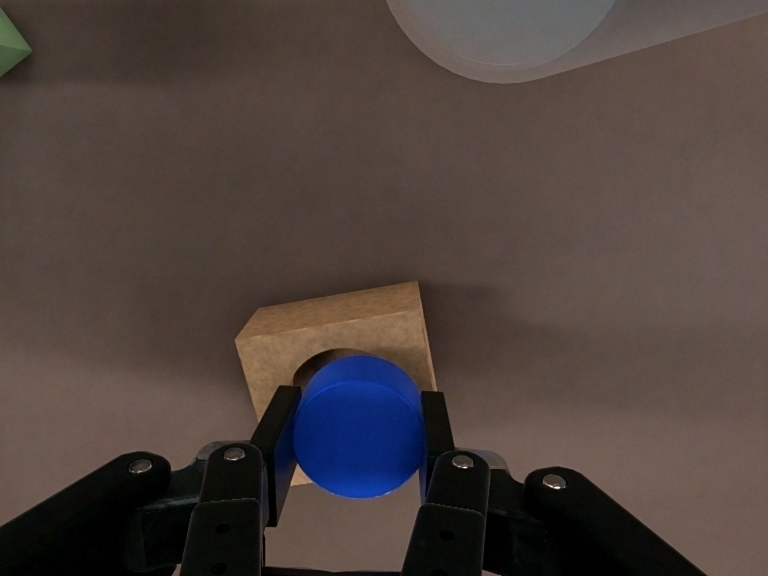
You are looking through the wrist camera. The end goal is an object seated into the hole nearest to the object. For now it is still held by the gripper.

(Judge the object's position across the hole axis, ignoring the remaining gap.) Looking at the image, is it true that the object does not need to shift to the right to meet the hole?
Yes
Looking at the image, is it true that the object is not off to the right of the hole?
No
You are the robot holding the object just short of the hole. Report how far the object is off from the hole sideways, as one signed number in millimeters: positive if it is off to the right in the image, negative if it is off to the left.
+5 mm
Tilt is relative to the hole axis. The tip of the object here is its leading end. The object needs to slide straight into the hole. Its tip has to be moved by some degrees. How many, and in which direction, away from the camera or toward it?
2 degrees, toward the camera.
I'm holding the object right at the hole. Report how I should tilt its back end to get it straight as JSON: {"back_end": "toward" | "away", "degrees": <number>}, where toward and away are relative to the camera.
{"back_end": "away", "degrees": 2}
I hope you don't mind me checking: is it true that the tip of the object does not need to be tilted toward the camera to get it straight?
No
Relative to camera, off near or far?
Near
